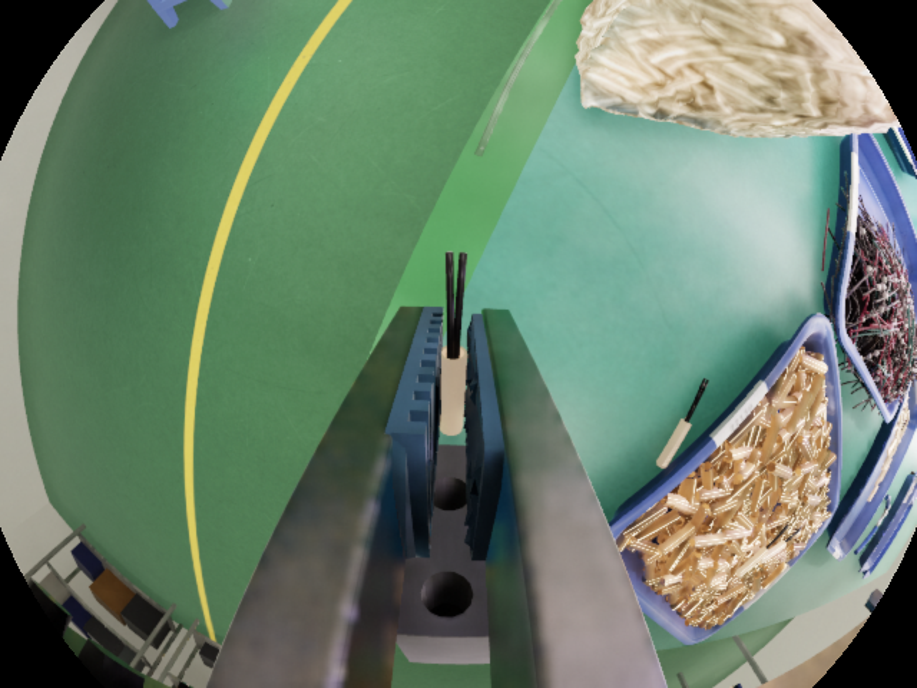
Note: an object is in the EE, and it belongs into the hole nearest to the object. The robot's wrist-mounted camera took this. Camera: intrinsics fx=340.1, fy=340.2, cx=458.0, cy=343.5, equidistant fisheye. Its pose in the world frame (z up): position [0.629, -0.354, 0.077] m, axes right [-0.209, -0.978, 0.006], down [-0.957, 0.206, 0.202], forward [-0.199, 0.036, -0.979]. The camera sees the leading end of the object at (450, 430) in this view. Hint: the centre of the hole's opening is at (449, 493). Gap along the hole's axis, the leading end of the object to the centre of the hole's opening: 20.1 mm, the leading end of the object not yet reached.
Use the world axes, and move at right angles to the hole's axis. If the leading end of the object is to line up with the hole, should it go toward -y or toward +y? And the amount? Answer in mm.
0.3 mm +y
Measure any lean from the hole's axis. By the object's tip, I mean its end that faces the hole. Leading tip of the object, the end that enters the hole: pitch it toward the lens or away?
Toward the lens
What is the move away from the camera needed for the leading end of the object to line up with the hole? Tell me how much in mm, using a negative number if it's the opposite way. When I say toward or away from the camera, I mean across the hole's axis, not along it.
-4.4
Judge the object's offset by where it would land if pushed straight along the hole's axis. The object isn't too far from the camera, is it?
Yes, it is.
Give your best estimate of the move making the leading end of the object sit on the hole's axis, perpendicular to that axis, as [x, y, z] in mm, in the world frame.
[-1.2, 0.3, 4.2]
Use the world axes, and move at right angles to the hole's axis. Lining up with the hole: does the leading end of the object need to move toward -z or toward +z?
+z
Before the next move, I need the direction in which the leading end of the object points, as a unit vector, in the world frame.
[-0.90, 0.23, -0.36]
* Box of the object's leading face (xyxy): [439, 422, 462, 438]
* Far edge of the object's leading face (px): (451, 421)
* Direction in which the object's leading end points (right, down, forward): [-0.03, 0.84, 0.54]
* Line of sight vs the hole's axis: 36 deg
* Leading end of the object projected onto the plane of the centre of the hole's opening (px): (449, 481)
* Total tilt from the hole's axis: 5 deg
